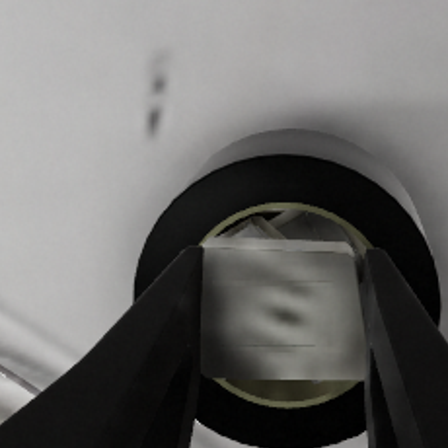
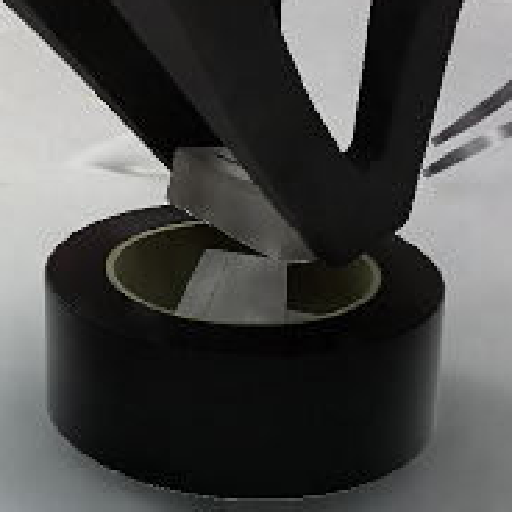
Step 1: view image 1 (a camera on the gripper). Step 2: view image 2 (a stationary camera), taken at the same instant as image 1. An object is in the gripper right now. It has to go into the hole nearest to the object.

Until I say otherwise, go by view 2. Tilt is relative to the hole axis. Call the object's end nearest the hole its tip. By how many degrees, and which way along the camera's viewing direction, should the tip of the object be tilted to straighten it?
6° away from the camera
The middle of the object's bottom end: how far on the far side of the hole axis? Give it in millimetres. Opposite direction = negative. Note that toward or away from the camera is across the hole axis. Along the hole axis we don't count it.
2.6
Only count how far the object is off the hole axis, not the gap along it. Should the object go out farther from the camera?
No
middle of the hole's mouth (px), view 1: (285, 307)
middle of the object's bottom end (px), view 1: (285, 297)
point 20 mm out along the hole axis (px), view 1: (274, 376)
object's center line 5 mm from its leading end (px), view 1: (284, 306)
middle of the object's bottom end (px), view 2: (268, 229)
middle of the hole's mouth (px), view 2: (242, 267)
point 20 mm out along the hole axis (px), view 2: (246, 135)
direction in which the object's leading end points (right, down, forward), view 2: [-0.19, 0.97, 0.17]
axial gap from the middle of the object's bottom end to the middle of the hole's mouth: 5.1 mm
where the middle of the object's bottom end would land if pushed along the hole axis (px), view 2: (267, 261)
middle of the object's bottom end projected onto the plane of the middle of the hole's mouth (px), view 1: (288, 283)
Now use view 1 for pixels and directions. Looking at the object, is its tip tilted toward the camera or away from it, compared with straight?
away
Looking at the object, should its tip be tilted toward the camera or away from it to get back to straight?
toward
